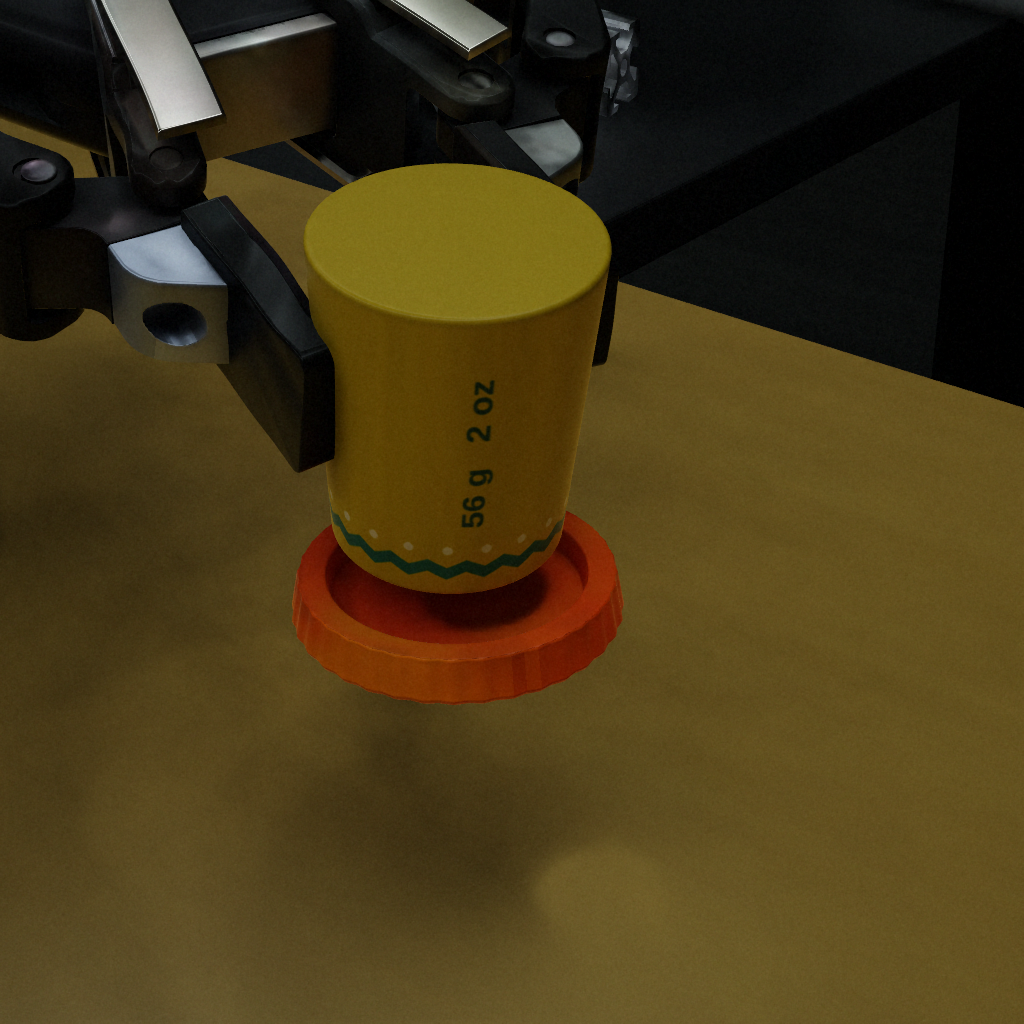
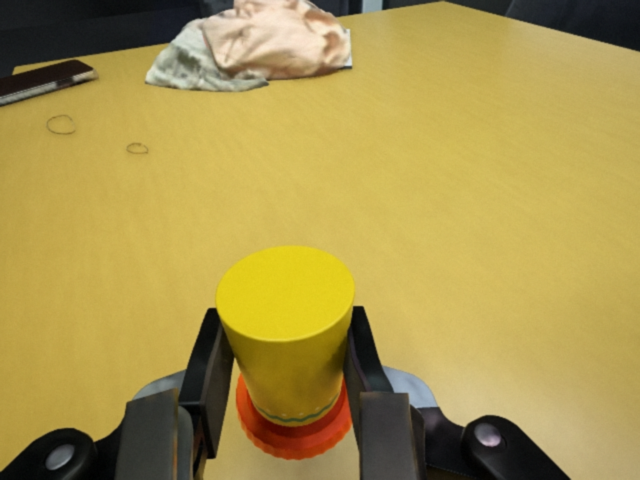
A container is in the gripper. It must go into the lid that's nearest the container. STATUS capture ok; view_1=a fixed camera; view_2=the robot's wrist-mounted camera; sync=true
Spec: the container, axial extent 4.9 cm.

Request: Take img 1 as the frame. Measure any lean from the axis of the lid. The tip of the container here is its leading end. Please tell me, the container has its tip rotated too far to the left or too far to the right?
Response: Too far to the left.
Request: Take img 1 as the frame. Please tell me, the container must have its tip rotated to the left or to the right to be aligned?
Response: To the right.
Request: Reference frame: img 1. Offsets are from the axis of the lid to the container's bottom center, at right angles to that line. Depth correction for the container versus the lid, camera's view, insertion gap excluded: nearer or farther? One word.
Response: nearer
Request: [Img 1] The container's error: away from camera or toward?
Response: Away from the camera.
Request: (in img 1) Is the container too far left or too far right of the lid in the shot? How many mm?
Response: Left, 1.3 mm
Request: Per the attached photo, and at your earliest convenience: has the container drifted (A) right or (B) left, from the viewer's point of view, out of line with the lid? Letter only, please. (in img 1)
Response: B
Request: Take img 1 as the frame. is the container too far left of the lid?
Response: yes
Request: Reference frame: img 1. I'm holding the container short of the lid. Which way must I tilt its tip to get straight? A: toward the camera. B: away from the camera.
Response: A
